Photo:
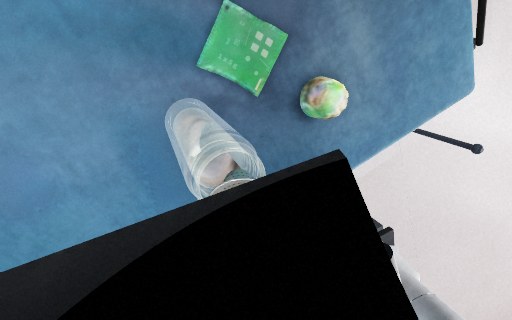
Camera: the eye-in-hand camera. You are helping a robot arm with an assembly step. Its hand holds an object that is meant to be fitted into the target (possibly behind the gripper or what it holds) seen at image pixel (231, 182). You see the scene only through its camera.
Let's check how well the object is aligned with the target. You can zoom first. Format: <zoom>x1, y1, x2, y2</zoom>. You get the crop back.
<zoom>160, 100, 280, 220</zoom>
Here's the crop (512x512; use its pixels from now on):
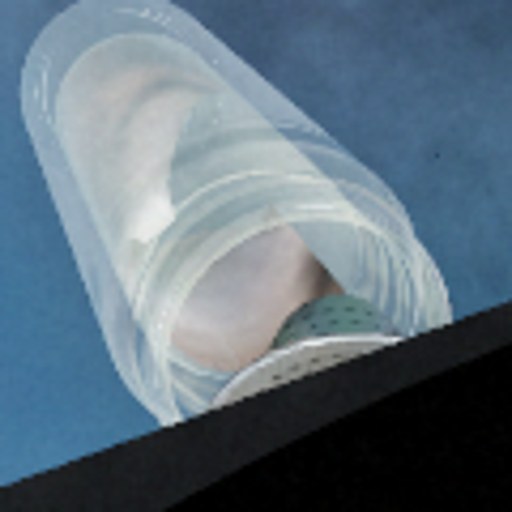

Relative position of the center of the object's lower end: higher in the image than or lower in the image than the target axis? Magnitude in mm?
Higher, 4 mm

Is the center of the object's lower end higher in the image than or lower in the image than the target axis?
Higher

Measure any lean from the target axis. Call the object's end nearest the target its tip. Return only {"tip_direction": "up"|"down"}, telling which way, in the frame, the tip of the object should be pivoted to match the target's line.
{"tip_direction": "down"}

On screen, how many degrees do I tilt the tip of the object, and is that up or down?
14°, down
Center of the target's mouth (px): (306,352)
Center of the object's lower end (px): (335,341)
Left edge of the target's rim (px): (166,375)
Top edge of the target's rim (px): (302,220)
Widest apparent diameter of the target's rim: 282 px
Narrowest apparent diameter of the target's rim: 242 px
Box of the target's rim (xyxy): [166, 219, 436, 475]
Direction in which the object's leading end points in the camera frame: [-0.12, -0.58, 0.81]
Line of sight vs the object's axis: 39 degrees
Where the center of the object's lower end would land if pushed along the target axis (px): (325,327)
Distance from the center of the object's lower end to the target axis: 5 mm
